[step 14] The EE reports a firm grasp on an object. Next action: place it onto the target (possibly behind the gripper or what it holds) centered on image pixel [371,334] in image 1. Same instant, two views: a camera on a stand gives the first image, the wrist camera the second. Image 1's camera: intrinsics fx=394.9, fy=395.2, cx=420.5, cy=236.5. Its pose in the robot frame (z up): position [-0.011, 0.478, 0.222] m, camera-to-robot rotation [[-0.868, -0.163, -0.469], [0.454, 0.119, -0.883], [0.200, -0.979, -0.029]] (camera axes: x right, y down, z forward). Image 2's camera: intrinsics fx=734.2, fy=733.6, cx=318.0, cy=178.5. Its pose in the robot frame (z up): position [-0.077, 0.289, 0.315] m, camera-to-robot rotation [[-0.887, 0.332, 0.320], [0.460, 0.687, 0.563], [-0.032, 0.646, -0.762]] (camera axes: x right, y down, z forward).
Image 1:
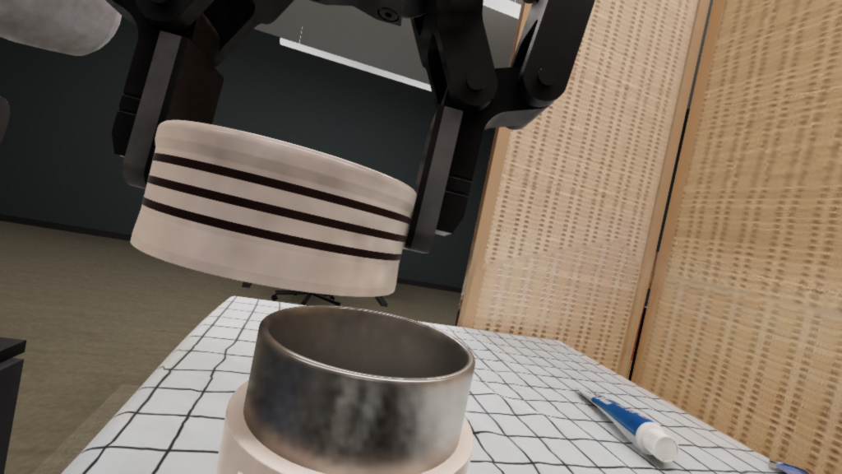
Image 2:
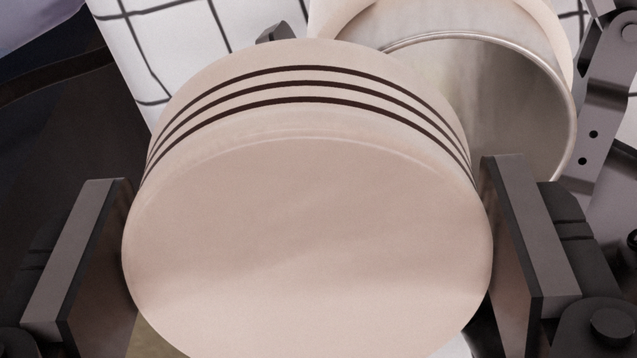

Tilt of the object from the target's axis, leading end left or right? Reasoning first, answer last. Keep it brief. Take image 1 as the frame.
Leading end at (277, 263)
20 mm back along its center line: (294, 189)
If it were straight, that would be at (291, 188)
The difference has a component of 3.2 px right
At about 4.02 px/mm, that's 3.2 / 4.02 = 0.8 mm
Its back end leans asin(0.8 / 20) = 2° that way, so its leading end points left
Answer: Left
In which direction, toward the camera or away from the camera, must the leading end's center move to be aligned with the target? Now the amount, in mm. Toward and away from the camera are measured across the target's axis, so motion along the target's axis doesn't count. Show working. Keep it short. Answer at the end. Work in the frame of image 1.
Image 1: leading end at (277, 263), target at (371, 334)
Image 2: leading end at (309, 180), target at (443, 146)
Let g be the gap along the axis, d the offset away from image 1's camera, and s the offset to the right in image 1
s ≈ -27.2 mm
In image 1 it looks 13.4 mm out along the axis: 0.96 g + 0.28 d + 0.04 s = 13.4
In image 2 it looks 2.4 mm out along the axis: 0.62 g - 0.78 d + 0.03 s = 2.4
Solving: g = 13.2 mm, d = 6.4 mm
Answer: Toward, 6.4 mm
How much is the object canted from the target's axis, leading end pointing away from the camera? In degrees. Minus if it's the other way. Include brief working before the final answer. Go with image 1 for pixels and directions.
Leading end at (277, 263)
20 mm back along its center line: (294, 189)
If it were straight, that would be at (291, 188)
The difference has a component of 0.2 px away from the camera
At about 0.5 px/mm, that's 0.2 / 0.5 = 0.4 mm
Its back end leans asin(0.4 / 20) = 1° that way, so its leading end points toward the camera
Answer: -1
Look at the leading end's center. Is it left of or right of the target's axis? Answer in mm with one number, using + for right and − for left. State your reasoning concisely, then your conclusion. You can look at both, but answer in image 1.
Leading end at (277, 263), target at (371, 334)
Gap along the axis ≈ 13.2 mm
Pushed straight on, it lands at (267, 312)
Its miss has a component of 106.3 px left
Scale that way ≈ 3.91 px/mm
Offset = 106.3 / 3.91 = 27.2 mm
Answer: -27.2
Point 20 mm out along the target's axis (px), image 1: (386, 259)
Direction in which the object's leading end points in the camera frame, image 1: [-0.23, 0.97, 0.00]
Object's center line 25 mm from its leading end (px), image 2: (307, 272)
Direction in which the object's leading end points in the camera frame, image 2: [0.00, -0.63, 0.78]
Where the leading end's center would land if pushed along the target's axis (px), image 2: (311, 140)
